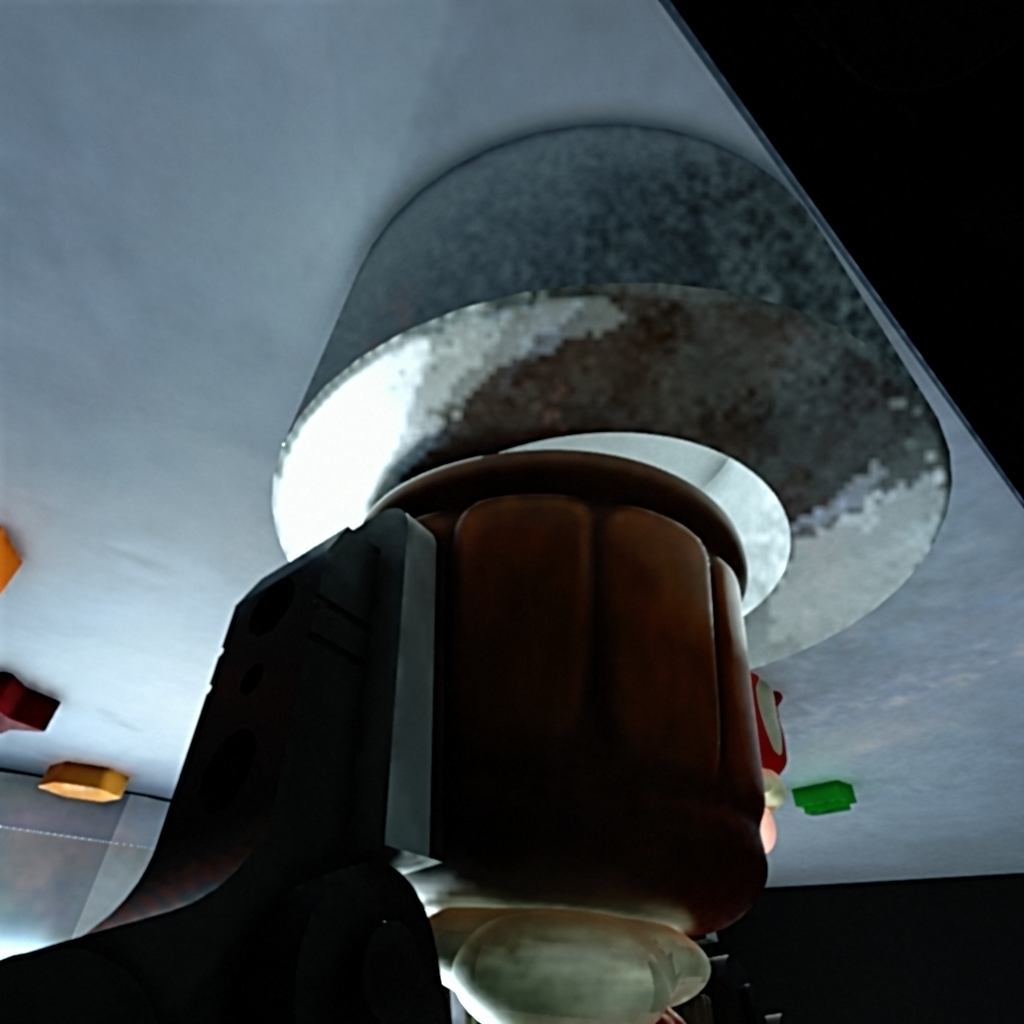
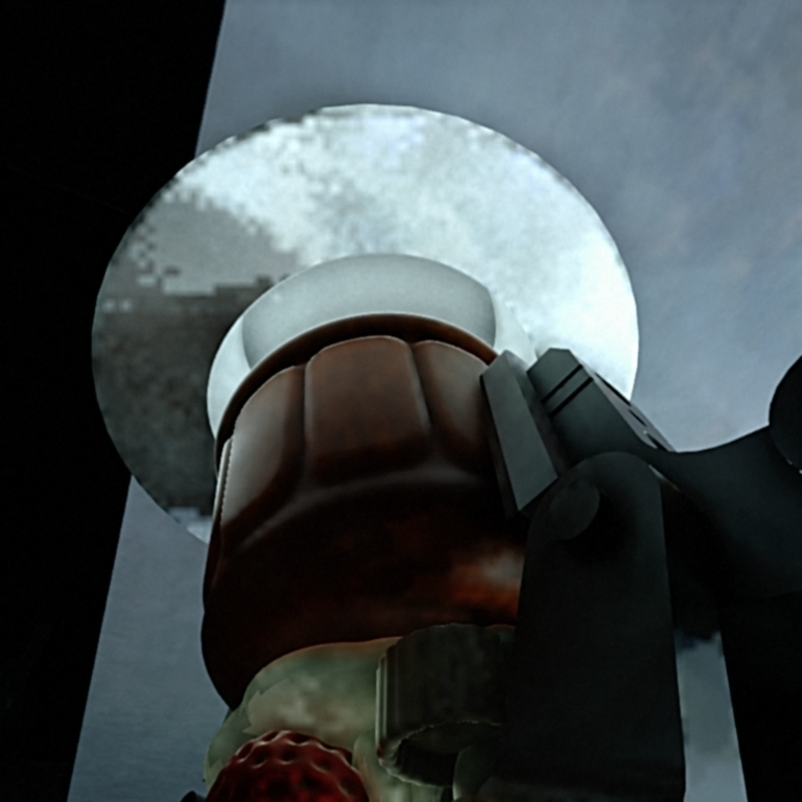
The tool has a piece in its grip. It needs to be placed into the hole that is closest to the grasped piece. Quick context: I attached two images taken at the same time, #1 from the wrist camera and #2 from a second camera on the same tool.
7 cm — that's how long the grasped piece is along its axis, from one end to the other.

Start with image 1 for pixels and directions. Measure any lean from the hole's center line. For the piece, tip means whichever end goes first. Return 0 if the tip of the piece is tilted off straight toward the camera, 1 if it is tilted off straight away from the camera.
0
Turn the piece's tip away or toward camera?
away
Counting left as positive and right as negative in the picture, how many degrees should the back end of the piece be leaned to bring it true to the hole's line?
-2°
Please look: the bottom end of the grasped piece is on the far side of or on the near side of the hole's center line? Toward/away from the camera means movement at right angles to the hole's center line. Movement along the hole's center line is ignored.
Near side
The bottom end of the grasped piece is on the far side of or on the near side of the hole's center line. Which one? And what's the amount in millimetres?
Near side, 3 mm
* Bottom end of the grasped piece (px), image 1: (548, 575)
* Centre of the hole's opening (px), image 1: (589, 574)
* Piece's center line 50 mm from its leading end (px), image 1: (533, 944)
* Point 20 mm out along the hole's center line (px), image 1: (594, 684)
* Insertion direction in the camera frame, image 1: [0.05, -0.77, 0.63]
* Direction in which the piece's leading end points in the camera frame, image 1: [0.07, -0.79, 0.61]
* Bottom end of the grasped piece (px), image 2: (380, 451)
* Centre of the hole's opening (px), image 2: (379, 414)
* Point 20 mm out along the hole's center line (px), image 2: (385, 479)
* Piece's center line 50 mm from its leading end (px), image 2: (419, 709)
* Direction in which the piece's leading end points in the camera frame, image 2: [-0.13, -0.53, 0.84]
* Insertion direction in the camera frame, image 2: [-0.09, -0.52, 0.85]
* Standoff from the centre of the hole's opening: 2 mm
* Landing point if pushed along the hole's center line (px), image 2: (379, 445)
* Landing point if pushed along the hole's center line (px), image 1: (548, 564)
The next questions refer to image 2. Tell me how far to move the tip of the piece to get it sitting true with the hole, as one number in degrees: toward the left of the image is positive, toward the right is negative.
-2°
